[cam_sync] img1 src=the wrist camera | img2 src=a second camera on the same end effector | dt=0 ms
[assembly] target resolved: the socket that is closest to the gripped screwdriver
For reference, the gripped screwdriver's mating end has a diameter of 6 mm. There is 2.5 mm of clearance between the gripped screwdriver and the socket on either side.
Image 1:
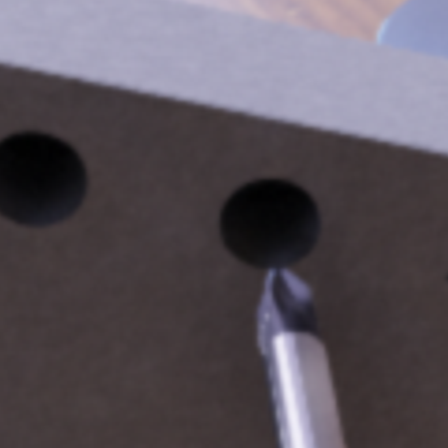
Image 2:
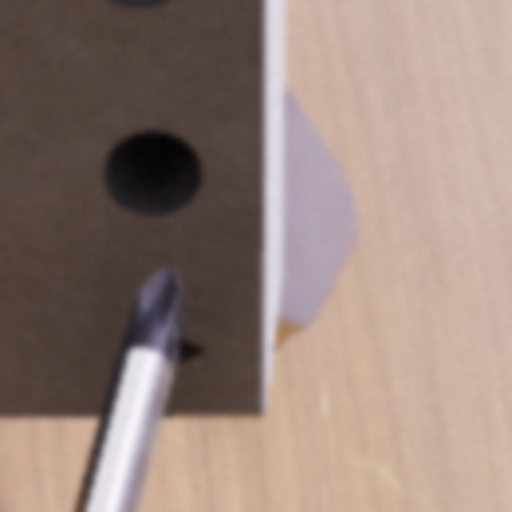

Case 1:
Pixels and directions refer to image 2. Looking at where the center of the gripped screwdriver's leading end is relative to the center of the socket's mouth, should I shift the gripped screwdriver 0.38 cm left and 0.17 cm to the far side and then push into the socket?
No. Tilt the gripped screwdriver's back end 3.9° right and 4.8° to the near side, pivoting on its leading end. Then make that move, and guide it straight in.

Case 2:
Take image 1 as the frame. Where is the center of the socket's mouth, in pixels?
[270, 224]

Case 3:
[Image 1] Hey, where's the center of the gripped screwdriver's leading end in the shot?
[278, 273]

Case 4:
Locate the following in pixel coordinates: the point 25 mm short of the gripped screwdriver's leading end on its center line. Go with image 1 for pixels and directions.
[306, 430]

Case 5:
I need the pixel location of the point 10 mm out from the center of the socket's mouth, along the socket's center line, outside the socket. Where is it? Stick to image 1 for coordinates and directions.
[275, 269]

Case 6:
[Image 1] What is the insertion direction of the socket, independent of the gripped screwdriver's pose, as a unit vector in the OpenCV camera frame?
[-0.15, -0.58, 0.80]

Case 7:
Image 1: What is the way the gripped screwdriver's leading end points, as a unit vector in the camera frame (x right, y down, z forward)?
[-0.19, -0.66, 0.73]

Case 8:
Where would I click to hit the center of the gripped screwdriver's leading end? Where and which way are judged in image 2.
[170, 272]

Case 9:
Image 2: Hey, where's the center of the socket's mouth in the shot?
[152, 174]

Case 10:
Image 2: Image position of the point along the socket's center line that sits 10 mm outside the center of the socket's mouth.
[141, 231]

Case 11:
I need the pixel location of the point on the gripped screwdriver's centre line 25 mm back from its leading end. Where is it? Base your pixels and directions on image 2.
[121, 451]

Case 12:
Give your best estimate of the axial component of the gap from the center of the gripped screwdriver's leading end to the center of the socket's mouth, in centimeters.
1.82 cm

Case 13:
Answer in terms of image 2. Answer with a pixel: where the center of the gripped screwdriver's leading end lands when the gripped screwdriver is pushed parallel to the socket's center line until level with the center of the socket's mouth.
[188, 165]

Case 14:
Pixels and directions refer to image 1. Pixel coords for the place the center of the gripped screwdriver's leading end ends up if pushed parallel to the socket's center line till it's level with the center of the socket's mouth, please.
[269, 190]

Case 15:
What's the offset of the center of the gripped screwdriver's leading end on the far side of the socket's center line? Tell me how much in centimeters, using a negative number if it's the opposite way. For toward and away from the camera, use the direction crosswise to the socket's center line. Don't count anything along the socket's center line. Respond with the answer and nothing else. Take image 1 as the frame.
-0.41

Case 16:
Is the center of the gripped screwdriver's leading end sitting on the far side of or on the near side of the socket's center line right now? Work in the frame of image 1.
Near side
